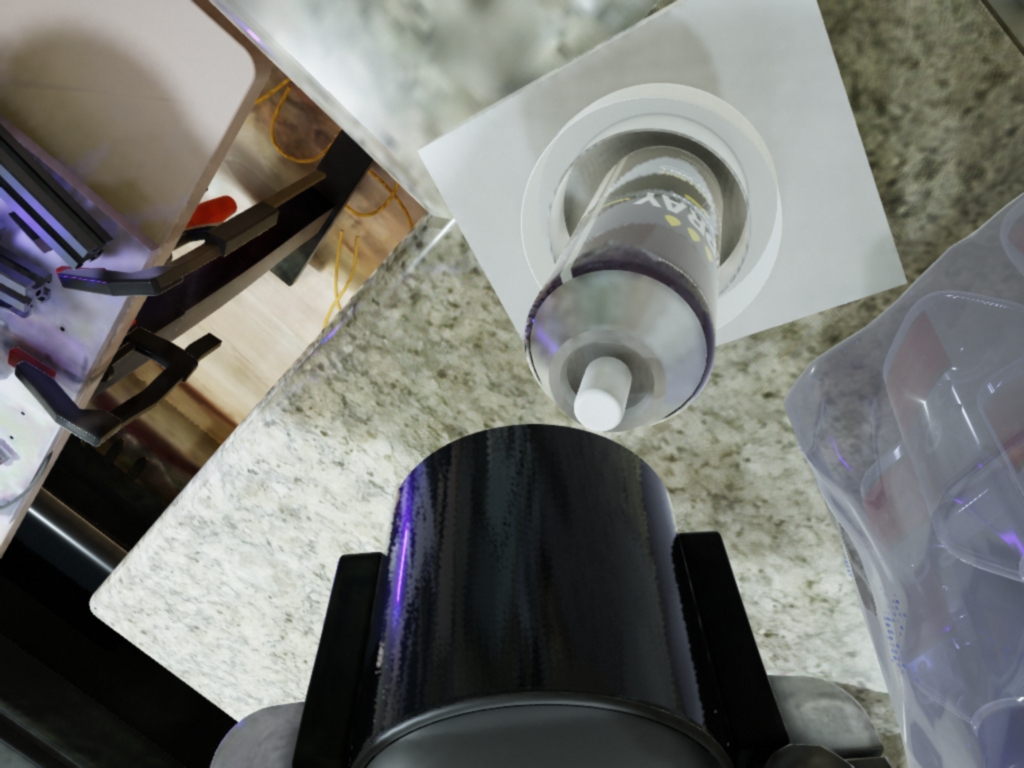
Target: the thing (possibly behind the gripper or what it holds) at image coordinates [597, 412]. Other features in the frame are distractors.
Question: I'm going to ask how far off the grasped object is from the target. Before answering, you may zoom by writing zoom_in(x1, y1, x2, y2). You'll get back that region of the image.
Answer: zoom_in(250, 228, 790, 768)
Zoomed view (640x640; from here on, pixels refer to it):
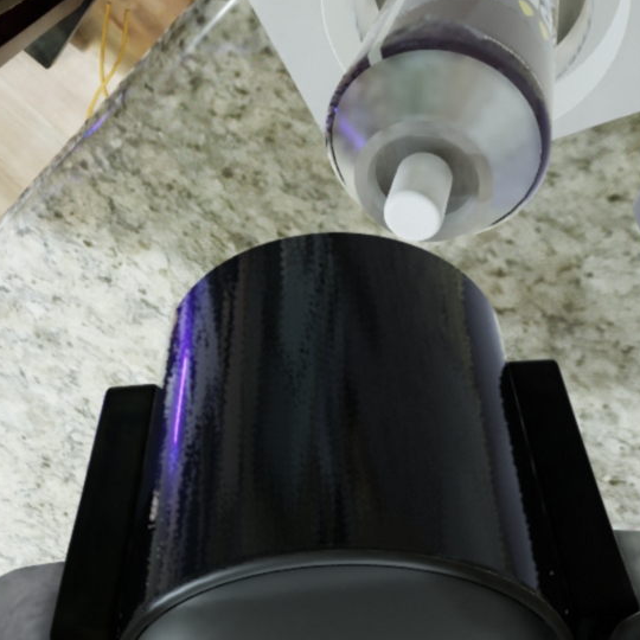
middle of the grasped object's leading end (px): x=333, y=361
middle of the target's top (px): x=412, y=218
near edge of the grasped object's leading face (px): x=373, y=233
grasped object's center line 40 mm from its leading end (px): x=342, y=618
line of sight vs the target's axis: 34°
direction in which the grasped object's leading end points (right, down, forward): [0.00, -0.59, 0.81]
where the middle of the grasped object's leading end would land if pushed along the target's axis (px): x=387, y=205
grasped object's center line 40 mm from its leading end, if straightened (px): x=252, y=592

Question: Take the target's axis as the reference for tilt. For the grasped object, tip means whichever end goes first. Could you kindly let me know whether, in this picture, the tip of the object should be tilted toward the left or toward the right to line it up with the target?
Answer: The tip should be tilted toward the right.

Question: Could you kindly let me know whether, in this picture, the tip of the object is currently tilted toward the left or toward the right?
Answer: The tip is tilted toward the left.

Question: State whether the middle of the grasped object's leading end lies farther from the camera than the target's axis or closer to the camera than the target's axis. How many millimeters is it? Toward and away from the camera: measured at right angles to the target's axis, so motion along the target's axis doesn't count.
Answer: closer, 1.1 mm

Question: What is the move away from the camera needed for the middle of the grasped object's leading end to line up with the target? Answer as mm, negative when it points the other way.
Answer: 1.1

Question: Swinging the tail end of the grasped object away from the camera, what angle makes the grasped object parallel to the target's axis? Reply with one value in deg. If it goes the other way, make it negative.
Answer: -1

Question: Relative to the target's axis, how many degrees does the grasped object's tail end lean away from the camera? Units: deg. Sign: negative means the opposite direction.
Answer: 1
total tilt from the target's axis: 16°
